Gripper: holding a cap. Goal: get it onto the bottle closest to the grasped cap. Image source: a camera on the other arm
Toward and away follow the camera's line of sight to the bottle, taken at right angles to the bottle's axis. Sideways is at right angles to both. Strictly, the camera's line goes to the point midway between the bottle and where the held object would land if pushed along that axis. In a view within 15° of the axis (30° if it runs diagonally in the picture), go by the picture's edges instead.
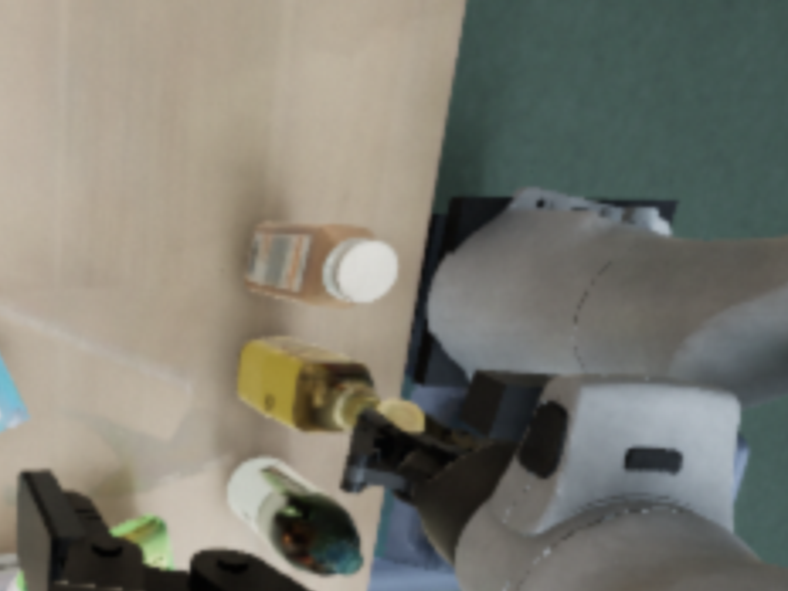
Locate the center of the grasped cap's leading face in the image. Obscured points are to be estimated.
(392, 420)
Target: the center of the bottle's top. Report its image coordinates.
(368, 414)
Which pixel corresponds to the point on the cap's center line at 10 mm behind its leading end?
(400, 421)
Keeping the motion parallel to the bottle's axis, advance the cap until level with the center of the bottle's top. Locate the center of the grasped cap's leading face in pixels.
(369, 410)
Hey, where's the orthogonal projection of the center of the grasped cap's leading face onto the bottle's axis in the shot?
(391, 424)
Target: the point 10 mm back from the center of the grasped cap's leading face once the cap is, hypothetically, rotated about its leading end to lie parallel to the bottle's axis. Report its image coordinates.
(401, 424)
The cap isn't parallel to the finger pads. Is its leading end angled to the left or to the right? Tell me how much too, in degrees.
Can't tell exactly from this view: probably between 17 deg left and 21 deg right. A closer look or another angle would help.
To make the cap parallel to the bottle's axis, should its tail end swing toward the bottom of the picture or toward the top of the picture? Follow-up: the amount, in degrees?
Unclear from this view: probably between 12 deg up and 19 deg down. A closer look or another angle would help.
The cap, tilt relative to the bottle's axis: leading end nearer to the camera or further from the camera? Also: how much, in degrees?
Can't tell exactly from this view: somewhere between 13 deg nearer and 18 deg further. A closer look or another angle would help.
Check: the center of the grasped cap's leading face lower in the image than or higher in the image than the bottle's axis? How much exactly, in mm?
Can't tell exactly from this view: somewhere between 7 mm higher and 3 mm lower. A closer look or another angle would help.
